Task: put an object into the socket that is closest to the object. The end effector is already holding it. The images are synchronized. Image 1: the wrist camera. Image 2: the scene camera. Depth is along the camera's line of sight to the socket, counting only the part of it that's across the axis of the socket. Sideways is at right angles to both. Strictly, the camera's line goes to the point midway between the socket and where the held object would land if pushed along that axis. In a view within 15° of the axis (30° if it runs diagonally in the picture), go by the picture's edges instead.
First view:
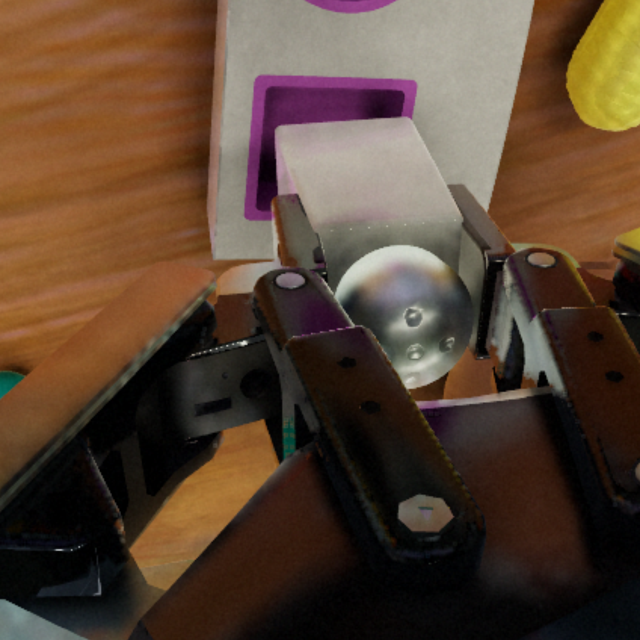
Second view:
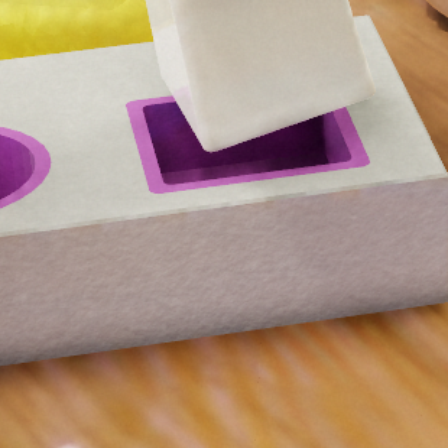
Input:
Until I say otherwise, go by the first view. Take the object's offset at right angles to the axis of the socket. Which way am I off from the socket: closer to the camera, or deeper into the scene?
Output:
Deeper into the scene.
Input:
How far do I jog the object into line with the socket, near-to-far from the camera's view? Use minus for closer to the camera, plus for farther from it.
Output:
-6 mm
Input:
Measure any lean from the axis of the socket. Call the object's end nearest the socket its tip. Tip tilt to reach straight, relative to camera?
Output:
10° toward the camera.
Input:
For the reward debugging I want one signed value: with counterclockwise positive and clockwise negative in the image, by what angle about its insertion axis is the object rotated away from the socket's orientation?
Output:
7°
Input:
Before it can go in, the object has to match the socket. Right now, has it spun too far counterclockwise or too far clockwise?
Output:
counterclockwise
